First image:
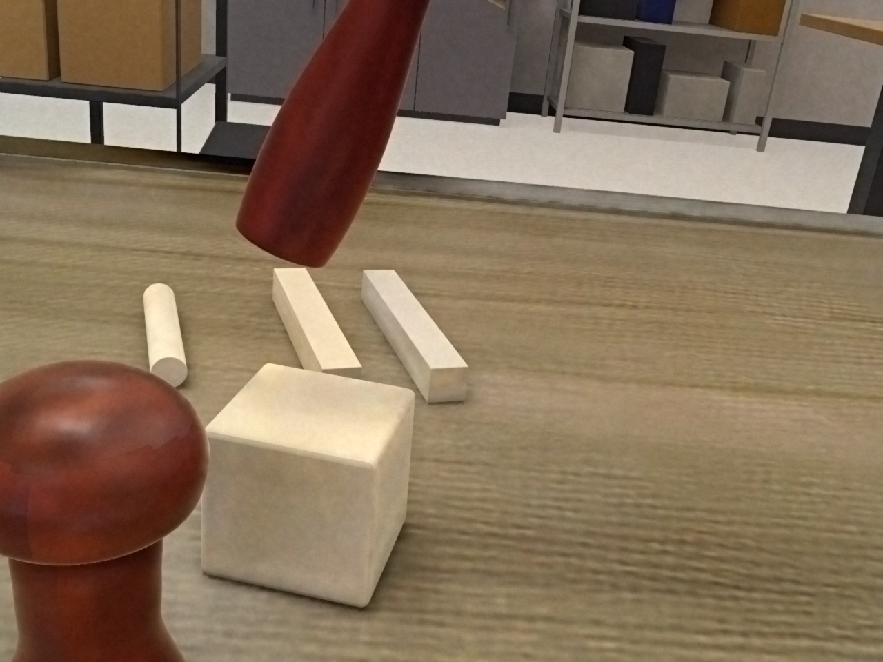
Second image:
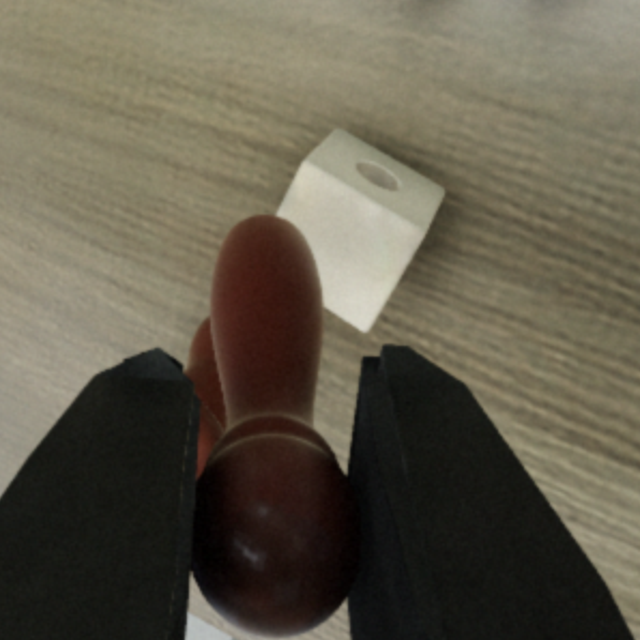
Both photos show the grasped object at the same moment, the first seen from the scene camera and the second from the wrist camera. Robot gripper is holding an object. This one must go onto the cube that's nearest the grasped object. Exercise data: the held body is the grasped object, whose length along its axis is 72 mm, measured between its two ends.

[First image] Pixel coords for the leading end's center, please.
(280, 245)

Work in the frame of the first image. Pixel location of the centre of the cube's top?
(315, 406)

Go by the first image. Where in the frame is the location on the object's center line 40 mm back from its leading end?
(381, 24)

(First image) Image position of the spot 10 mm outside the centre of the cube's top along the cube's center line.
(318, 354)

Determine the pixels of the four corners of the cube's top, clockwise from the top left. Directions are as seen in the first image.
(265, 359), (417, 387), (375, 463), (199, 428)

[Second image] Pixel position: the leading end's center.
(265, 255)

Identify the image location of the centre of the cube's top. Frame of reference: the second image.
(334, 248)

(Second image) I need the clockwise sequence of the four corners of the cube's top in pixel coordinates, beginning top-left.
(302, 160), (426, 234), (366, 337), (251, 261)

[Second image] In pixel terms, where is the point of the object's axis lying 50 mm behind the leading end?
(270, 437)

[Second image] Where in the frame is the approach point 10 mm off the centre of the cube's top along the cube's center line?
(321, 268)

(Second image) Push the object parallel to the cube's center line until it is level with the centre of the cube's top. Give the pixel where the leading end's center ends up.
(307, 205)

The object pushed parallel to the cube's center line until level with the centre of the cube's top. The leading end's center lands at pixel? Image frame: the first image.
(275, 383)

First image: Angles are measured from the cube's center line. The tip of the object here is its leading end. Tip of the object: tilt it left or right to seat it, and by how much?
Right by 21°

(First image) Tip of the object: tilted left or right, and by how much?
Left by 21°

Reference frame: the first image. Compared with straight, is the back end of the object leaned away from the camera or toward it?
Away from the camera

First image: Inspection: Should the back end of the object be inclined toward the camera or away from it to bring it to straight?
The back end should be inclined 3° toward the camera.

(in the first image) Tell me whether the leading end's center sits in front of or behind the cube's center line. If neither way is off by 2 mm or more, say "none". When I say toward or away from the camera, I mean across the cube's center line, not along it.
behind

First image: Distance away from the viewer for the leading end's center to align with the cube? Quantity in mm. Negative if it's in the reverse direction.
-8.3

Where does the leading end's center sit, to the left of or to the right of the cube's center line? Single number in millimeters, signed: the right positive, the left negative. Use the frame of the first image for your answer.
-7.2

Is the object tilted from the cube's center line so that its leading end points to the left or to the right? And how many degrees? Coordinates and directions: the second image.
left, 21°

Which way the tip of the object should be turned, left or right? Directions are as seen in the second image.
It should be turned to the right.
